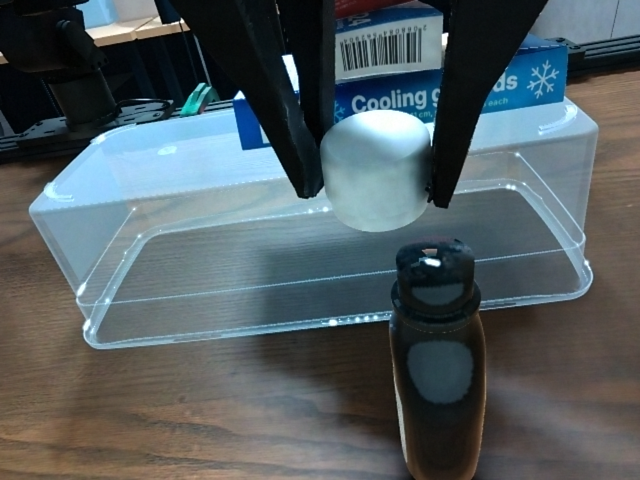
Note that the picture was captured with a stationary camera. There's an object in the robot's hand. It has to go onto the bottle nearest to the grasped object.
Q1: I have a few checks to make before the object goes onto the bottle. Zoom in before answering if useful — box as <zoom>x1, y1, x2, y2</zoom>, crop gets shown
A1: <zoom>230, 20, 560, 350</zoom>
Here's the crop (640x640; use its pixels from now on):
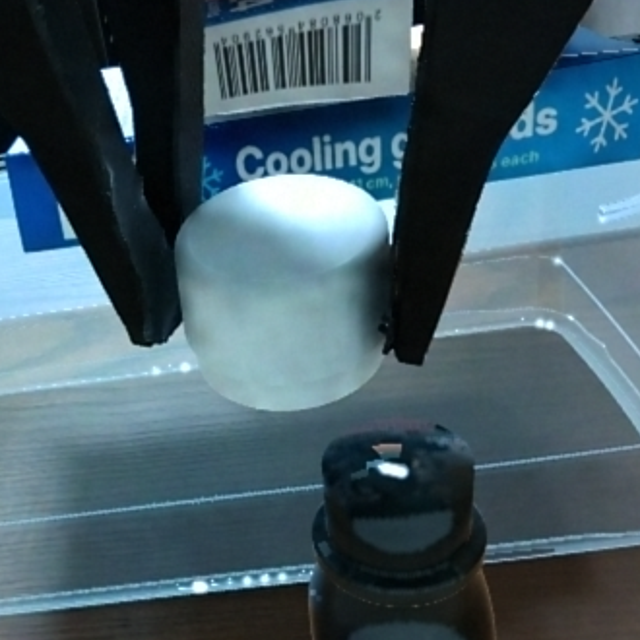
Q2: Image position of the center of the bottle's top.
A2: (396, 461)
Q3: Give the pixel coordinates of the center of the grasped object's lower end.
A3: (289, 345)
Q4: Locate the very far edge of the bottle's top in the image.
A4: (390, 416)
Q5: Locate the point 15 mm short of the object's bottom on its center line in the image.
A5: (281, 264)
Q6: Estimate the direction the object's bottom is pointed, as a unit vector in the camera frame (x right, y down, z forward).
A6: [0.17, 0.69, 0.70]
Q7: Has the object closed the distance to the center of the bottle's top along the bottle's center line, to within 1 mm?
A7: No
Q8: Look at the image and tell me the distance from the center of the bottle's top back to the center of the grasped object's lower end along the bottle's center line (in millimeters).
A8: 22.0
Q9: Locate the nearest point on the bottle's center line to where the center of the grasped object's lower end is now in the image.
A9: (395, 346)
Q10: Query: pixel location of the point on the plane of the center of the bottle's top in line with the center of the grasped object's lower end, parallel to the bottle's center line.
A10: (300, 456)
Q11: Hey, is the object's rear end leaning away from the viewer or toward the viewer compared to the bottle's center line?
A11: Toward
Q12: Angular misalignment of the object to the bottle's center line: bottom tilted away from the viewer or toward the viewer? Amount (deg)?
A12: 8 degrees away
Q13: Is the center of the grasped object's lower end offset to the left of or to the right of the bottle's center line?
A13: Left
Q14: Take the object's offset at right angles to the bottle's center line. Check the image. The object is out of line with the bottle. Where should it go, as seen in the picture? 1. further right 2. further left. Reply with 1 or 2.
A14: 1
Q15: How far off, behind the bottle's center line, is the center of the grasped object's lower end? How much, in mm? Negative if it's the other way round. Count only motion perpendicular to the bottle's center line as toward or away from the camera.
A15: +2.5
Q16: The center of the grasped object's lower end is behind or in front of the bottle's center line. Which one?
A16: Behind
